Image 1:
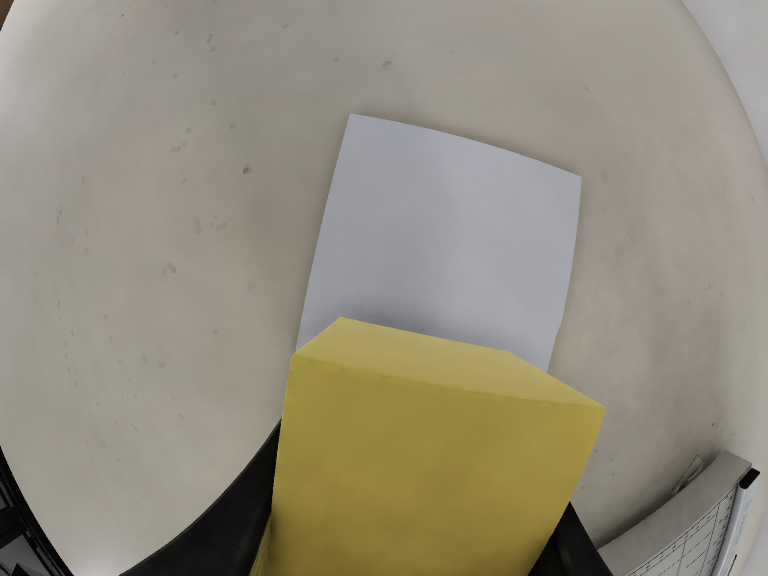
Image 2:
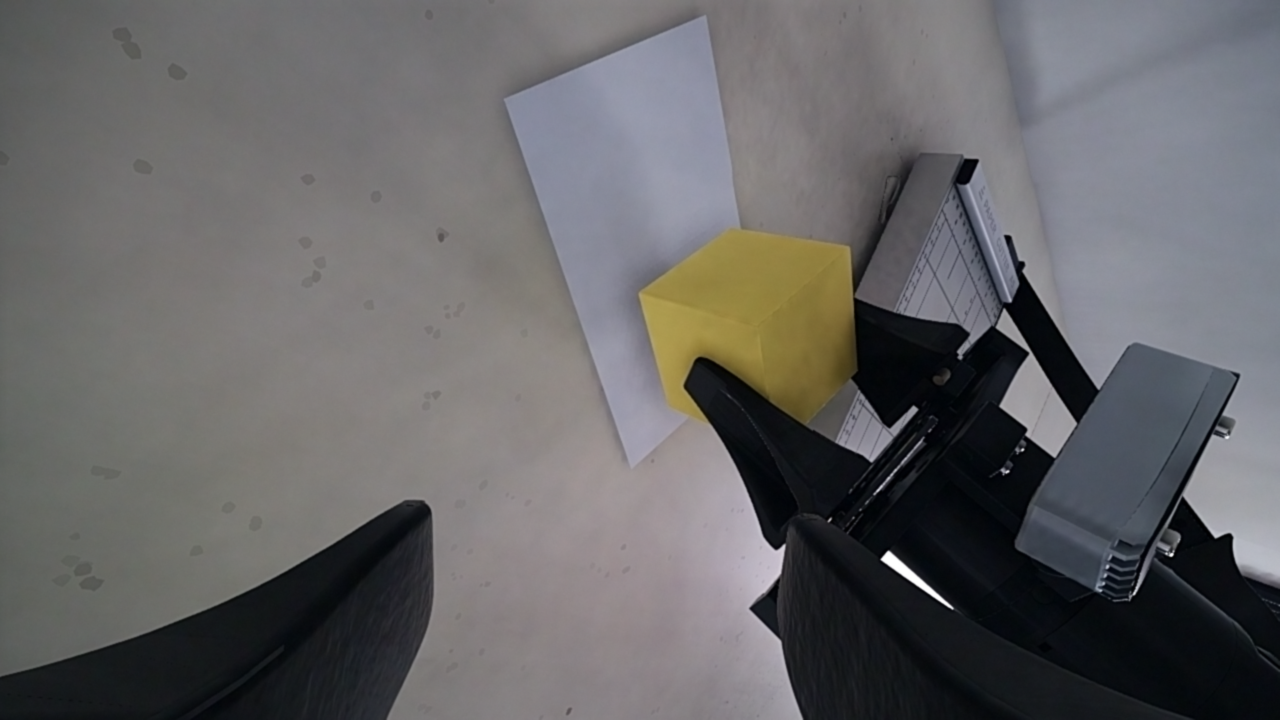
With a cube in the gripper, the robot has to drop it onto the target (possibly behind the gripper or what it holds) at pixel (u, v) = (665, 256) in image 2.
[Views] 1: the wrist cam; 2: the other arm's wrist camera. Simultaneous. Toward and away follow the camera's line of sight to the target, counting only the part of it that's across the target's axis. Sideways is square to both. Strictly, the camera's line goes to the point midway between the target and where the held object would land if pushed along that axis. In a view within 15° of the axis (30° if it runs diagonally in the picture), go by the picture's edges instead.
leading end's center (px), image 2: (698, 317)
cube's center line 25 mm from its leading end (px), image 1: (412, 450)
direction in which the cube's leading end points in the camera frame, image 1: [0.00, -0.02, 1.00]

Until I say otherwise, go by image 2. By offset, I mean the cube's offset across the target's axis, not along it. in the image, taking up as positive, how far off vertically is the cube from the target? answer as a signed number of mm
-22.6 mm

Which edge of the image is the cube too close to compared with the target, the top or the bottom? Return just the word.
bottom
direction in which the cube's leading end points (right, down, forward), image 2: [-0.69, -0.26, 0.67]

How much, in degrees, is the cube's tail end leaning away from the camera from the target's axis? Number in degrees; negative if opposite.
1
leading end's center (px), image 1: (407, 416)
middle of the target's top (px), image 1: (433, 345)
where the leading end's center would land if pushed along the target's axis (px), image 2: (667, 308)
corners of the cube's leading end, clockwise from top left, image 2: (636, 292), (729, 226), (748, 338), (667, 407)
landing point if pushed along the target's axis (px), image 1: (404, 398)
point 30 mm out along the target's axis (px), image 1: (446, 363)
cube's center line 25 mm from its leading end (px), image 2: (743, 330)
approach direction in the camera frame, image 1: [0.01, -0.01, 1.00]

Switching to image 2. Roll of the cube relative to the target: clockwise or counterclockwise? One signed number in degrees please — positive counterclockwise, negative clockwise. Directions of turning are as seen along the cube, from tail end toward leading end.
0
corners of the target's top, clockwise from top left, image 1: (349, 114), (582, 175), (492, 528), (274, 494)
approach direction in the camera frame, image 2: [-0.69, -0.25, 0.68]

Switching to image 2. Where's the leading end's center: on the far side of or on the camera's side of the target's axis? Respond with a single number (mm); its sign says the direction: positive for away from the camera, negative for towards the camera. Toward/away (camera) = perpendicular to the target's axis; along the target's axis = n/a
9.8

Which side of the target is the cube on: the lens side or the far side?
the far side

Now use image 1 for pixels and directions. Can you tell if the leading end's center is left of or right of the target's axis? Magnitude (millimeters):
18.1 mm left

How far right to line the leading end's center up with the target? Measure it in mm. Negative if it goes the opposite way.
18.1
